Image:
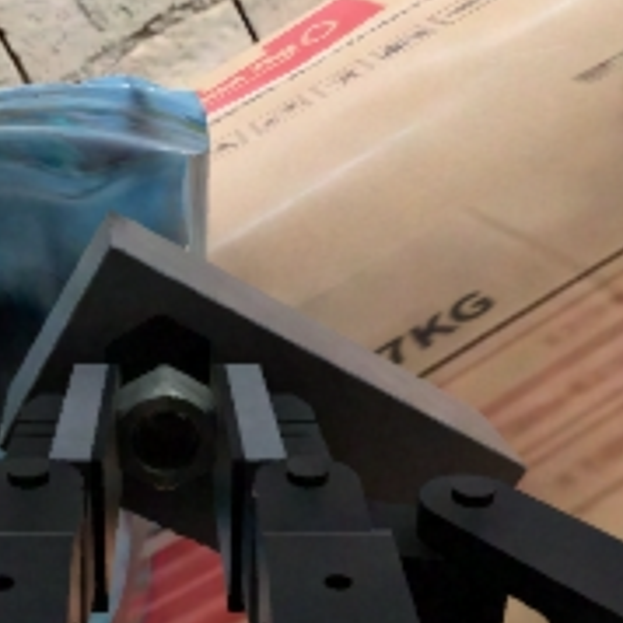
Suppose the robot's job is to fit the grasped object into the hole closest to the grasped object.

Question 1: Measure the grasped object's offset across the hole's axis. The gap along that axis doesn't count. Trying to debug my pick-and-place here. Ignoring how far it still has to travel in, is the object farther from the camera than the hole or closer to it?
Farther
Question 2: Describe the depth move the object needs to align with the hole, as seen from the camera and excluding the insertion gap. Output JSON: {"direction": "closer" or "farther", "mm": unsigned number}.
{"direction": "closer", "mm": 5.6}
